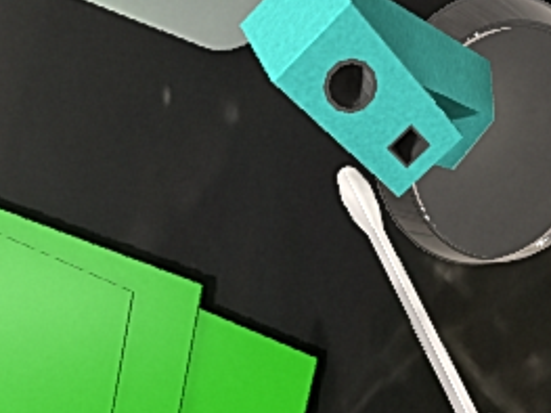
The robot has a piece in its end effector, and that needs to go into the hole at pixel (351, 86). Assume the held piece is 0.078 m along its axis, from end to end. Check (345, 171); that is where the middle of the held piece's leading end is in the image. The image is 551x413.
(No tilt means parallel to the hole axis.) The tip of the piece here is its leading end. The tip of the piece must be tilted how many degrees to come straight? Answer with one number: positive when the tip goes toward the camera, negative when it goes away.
-2.0°
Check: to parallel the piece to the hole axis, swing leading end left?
yes
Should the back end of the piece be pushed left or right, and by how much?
Right, 3.1°
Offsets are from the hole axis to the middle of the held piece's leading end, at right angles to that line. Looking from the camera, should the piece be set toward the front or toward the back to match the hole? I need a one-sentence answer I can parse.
It should be set toward the back.
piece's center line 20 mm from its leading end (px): (385, 251)
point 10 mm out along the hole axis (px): (369, 112)
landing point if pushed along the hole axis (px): (299, 94)
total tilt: 3.7°
